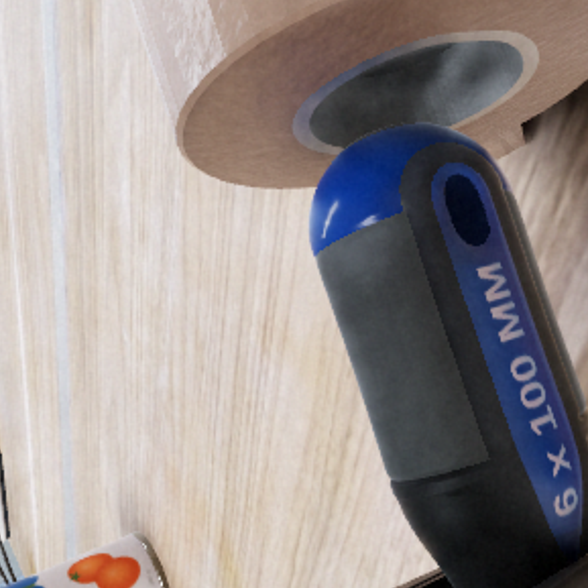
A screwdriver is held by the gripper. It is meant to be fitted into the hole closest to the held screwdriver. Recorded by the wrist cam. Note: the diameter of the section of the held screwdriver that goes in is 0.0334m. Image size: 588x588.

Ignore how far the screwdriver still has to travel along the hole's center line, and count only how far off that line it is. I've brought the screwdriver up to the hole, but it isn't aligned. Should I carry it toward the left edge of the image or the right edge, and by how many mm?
The right edge, 7 mm

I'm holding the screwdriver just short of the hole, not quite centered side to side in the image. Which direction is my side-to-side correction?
Rightward.

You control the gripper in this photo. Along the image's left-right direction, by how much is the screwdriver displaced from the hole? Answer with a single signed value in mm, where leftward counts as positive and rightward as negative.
+7 mm

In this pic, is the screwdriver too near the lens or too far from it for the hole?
Too far

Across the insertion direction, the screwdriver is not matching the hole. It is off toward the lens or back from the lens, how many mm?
Back from the lens, 6 mm.

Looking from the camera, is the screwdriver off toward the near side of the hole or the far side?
Far side

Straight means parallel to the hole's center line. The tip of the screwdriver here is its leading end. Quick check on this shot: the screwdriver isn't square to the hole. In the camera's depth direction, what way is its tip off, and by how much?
Toward the camera, 2°

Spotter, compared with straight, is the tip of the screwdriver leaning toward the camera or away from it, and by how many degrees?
Toward the camera, 2°
